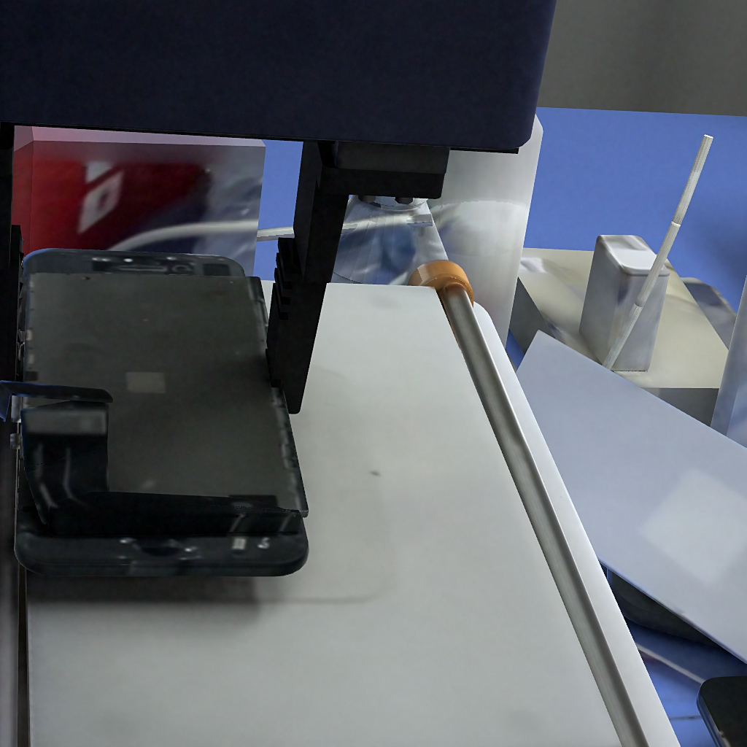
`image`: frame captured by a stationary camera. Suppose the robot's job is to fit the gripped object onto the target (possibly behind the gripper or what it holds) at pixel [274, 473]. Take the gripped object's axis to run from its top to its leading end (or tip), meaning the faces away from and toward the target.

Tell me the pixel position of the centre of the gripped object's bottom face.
[147, 400]
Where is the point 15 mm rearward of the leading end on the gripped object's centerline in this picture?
[151, 344]
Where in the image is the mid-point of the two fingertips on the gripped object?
[145, 386]
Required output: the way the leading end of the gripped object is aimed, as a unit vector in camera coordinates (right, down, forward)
[-0.12, 0.85, 0.52]
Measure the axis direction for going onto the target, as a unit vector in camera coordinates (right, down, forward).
[-0.12, 0.86, 0.49]
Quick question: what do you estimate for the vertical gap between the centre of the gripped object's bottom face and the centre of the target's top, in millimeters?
11
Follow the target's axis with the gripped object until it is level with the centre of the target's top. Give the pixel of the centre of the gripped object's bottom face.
[144, 442]
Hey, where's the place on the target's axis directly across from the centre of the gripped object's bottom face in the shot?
[279, 432]
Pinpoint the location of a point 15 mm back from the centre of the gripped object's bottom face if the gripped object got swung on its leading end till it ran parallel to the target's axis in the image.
[151, 343]
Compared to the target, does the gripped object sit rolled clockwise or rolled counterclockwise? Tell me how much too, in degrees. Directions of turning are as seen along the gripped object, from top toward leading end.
1 degree clockwise
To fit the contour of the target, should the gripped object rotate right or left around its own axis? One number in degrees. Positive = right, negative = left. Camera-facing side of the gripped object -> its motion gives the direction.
1
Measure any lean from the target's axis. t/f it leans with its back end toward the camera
true
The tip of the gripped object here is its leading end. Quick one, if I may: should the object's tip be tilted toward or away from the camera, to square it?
Toward
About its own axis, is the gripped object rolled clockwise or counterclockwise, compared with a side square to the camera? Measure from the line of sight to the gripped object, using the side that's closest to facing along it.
counterclockwise
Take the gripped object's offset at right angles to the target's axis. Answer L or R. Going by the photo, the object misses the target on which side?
L
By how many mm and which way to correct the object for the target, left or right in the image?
30 mm right
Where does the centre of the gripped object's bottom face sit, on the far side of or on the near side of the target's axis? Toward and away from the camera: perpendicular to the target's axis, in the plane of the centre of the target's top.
far side
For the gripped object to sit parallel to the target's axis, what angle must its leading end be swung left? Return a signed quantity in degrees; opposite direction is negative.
0
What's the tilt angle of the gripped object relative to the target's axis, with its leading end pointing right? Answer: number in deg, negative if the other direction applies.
0
